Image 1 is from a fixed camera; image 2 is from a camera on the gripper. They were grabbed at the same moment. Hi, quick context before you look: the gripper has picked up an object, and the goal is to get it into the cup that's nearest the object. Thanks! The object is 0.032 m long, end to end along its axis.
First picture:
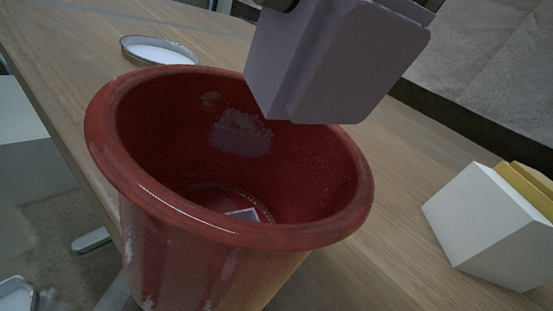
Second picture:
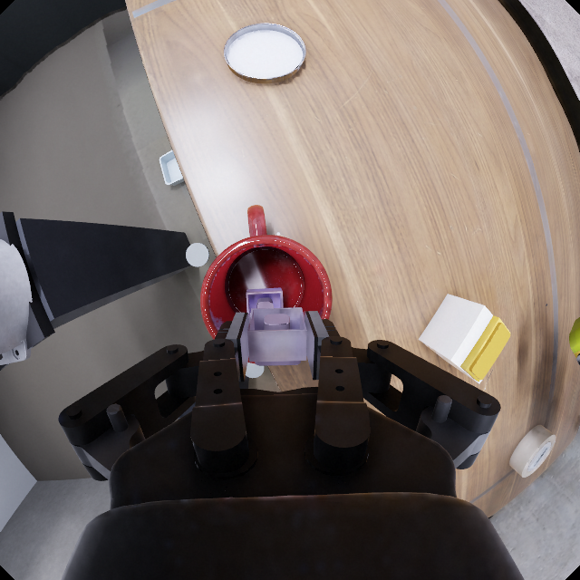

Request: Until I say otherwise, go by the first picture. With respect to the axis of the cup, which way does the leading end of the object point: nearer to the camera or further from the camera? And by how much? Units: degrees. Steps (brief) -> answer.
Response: If it were straight, the object would be seen about 71° from end-on
It's seen about 63° from end-on
Its back end leans 71 - 63 = 8° nearer to the camera, so its leading end points further from the camera
Answer: 8° further

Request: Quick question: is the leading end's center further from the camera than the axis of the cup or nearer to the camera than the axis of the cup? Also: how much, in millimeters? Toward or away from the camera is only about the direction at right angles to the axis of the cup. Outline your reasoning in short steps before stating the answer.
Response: The first picture: leading end at [300, 99], cup at [257, 121]
The second picture: leading end at [276, 321], cup at [266, 303]
Let g be the gap along the axis, d the offset away from the first picture's camera, and s the offset to the right in the first picture
s ≈ 10.1 mm
In the first picture it looks 10.9 mm out along the axis: 0.88 g + 0.47 d - 0.03 s = 10.9
In the second picture it looks 12.5 mm out along the axis: 0.22 g - 0.73 d + 0.64 s = 12.5
Solving: g = 14.8 mm, d = -3.8 mm
Answer: 3.8 mm nearer

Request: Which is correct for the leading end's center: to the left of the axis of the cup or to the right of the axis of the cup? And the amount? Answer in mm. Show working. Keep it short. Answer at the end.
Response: Leading end at [300, 99], cup at [257, 121]
Gap along the axis ≈ 14.7 mm
Pushed straight in, it lands at [282, 137]
Its miss has a component of 29.3 px to the right
Scale that way ≈ 2.89 px/mm
Offset = 29.3 / 2.89 = 10.1 mm
Answer: 10.1 mm right

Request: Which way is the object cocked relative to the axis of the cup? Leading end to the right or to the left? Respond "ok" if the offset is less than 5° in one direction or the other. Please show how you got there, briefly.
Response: Leading end at [300, 99]
20 mm back along its center line: [335, 32]
If it were straight, that would be at [332, 29]
The difference has a component of 3.5 px to the right
At about 3.99 px/mm, that's 3.5 / 3.99 = 0.9 mm
Its back end leans asin(0.9 / 20) = 3° that way, so its leading end points to the left
Answer: ok
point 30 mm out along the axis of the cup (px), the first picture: [290, 31]
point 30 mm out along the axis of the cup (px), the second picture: [268, 314]
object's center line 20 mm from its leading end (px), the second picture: [277, 336]
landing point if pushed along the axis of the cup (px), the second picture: [275, 315]
